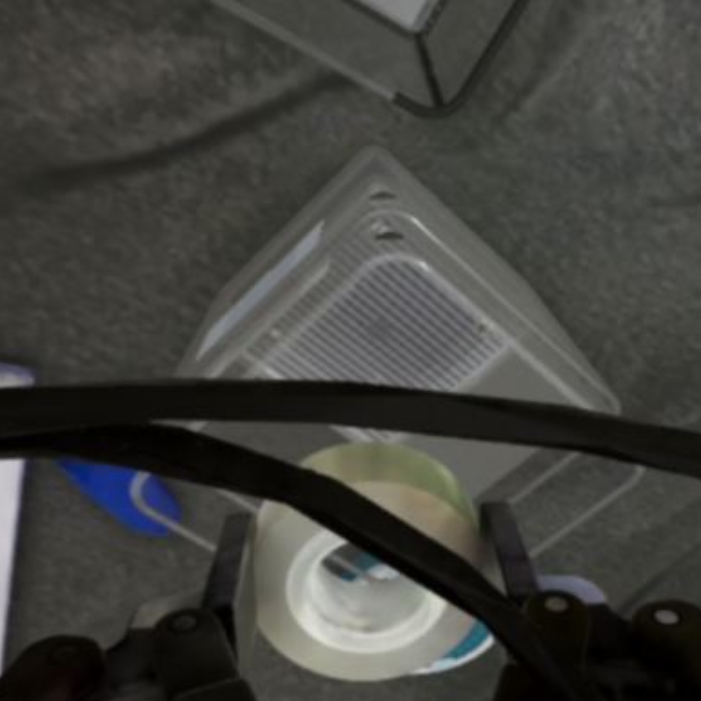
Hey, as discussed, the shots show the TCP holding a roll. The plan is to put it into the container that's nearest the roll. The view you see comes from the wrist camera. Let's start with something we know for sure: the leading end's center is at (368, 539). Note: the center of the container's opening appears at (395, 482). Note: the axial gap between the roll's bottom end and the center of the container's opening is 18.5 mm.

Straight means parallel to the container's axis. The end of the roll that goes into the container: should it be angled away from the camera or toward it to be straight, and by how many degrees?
Toward the camera, 12°
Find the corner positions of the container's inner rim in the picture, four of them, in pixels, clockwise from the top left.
(125, 497), (394, 248), (649, 468), (395, 649)
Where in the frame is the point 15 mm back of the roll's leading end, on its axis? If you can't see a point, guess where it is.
(369, 578)
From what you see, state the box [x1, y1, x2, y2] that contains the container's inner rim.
[125, 248, 649, 649]
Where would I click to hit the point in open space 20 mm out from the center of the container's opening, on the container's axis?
(401, 539)
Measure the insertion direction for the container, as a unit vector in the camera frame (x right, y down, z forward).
[-0.10, -0.56, 0.82]
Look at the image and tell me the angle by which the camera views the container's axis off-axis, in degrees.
43°
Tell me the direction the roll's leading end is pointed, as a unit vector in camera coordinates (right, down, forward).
[-0.09, -0.38, 0.92]
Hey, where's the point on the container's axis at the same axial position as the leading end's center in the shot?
(400, 535)
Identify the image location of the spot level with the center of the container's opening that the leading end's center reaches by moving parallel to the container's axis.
(364, 486)
